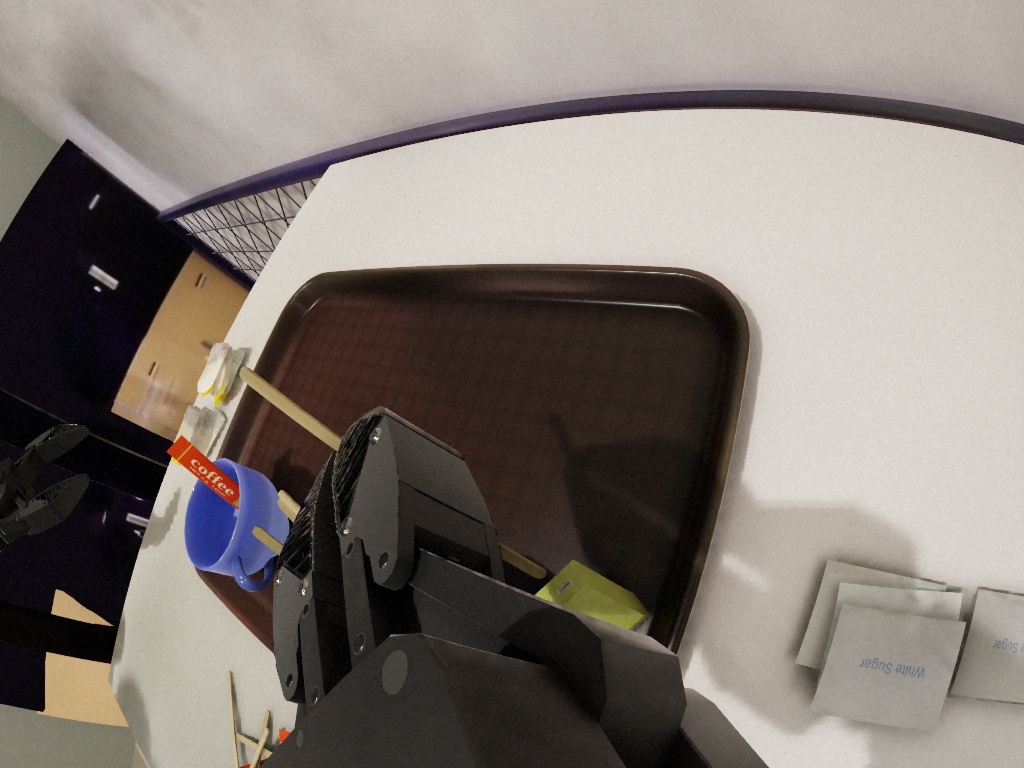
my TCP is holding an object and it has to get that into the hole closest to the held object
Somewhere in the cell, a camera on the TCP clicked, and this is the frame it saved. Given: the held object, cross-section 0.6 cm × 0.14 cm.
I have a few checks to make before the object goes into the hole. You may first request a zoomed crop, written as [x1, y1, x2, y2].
[500, 530, 600, 630]
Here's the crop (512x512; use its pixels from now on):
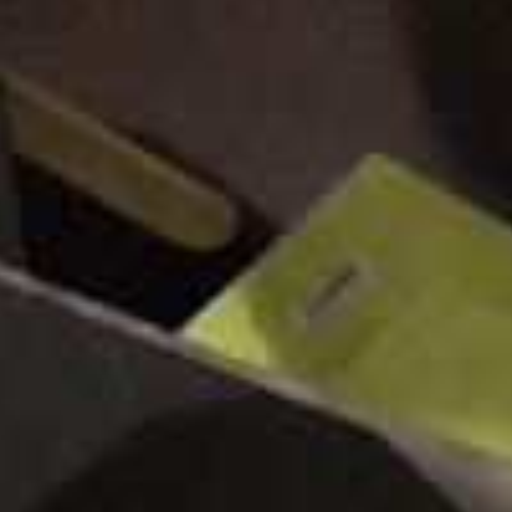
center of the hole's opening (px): (329, 291)
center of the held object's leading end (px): (226, 236)
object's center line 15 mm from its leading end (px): (77, 149)
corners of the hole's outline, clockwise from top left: (297, 309), (354, 256), (363, 273), (305, 326)
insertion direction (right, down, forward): [0.72, 0.58, 0.39]
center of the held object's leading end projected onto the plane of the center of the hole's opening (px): (330, 291)
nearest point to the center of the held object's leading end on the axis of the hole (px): (225, 236)
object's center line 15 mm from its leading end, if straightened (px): (90, 162)
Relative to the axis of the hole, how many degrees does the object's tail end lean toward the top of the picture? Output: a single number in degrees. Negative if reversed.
1
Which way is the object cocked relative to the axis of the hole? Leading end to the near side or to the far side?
near side
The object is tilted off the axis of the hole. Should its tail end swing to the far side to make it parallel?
no
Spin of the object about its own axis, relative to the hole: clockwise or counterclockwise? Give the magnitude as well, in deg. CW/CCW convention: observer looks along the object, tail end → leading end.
clockwise, 19°
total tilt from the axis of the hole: 11°
